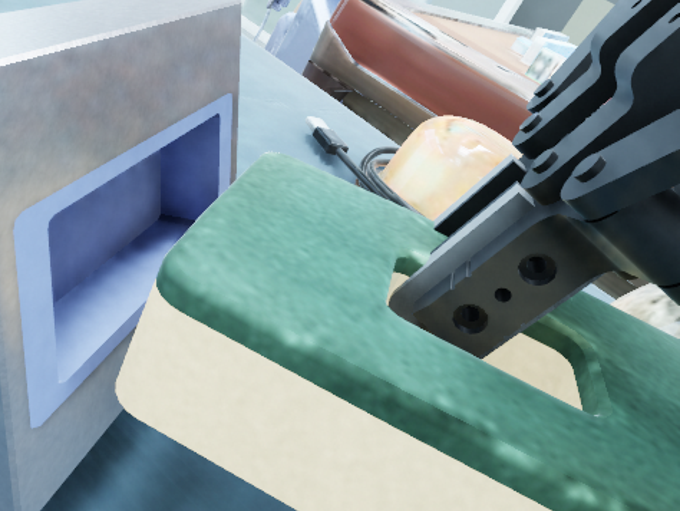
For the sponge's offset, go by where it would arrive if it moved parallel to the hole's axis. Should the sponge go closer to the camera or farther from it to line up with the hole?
Closer

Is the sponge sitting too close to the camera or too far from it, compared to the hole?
Too far

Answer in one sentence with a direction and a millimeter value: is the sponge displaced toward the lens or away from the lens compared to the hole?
It is displaced 2 mm away from the lens.

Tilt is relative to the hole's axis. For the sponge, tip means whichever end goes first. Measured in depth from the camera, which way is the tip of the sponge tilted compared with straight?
Toward the camera

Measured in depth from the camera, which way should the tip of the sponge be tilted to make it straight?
Away from the camera

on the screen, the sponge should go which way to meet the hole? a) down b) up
b

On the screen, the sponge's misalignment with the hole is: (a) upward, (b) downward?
(b) downward

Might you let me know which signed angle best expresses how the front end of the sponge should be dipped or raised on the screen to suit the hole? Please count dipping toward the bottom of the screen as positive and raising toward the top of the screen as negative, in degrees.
+15°

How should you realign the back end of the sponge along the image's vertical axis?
Tilt it up
